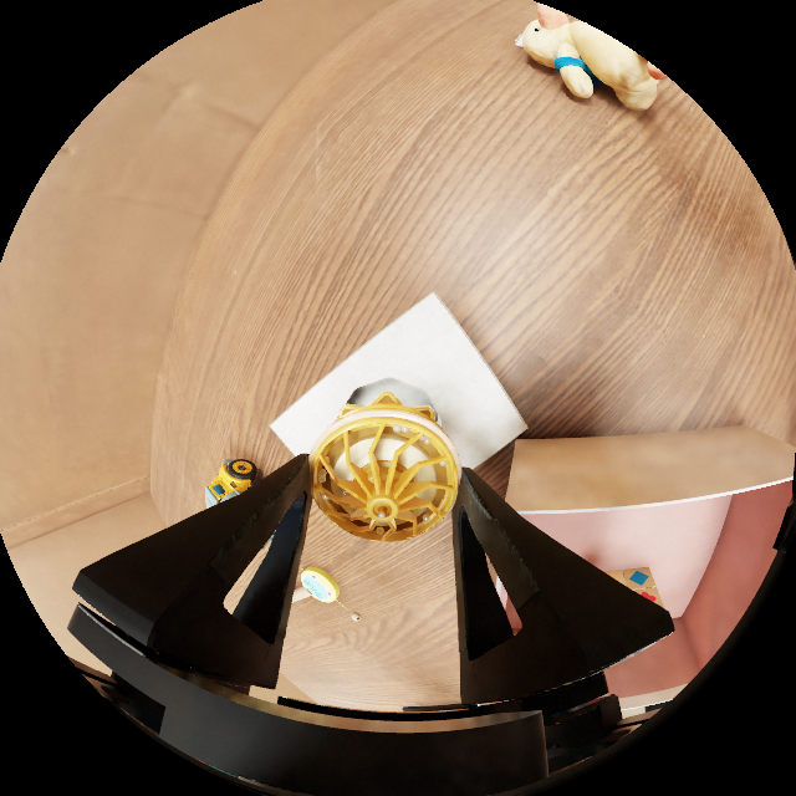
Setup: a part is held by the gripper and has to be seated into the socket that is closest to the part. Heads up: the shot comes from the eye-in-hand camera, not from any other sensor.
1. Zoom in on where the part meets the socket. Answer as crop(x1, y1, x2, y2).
crop(310, 320, 530, 540)
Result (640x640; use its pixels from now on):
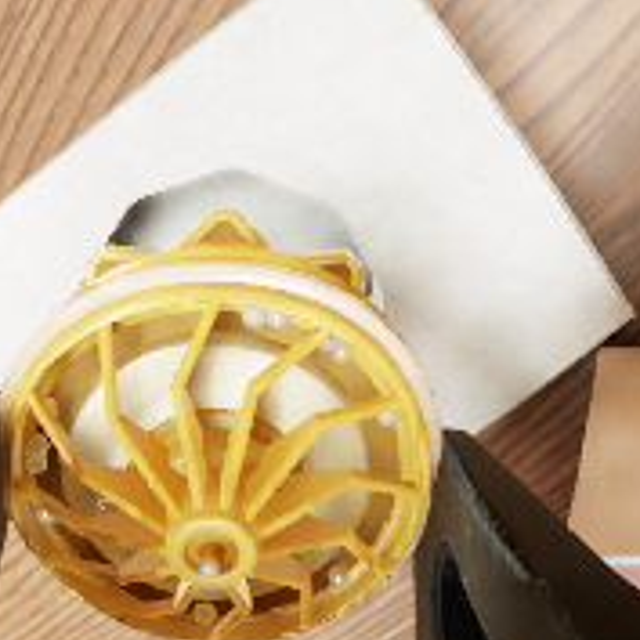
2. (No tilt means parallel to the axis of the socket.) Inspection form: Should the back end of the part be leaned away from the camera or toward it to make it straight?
The back end should be leaned 4° toward the camera.
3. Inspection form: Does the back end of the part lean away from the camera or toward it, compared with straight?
The back end leans 4° away from the camera.
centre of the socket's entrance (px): (230, 321)
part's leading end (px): (221, 388)
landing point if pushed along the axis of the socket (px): (227, 321)
